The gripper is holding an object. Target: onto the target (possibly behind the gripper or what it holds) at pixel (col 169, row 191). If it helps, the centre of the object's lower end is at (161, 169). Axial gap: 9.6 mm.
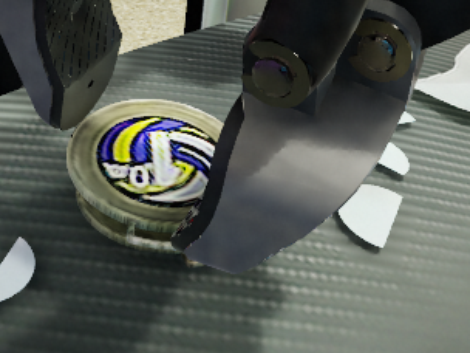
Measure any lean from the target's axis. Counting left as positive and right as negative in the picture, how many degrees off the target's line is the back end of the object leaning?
-3°
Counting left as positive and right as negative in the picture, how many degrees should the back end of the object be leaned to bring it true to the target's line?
3°
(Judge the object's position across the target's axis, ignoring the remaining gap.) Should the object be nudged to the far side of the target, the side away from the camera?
Yes
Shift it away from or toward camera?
Away
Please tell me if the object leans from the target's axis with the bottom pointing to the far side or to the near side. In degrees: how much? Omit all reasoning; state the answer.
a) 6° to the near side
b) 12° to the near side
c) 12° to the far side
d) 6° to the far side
d
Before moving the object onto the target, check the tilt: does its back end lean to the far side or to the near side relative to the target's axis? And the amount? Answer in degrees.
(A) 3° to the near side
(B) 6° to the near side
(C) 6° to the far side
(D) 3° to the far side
B
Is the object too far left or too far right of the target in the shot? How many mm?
Left, 2 mm
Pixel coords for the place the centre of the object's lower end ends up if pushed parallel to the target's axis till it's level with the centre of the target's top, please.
(158, 204)
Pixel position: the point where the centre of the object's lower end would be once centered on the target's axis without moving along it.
(173, 157)
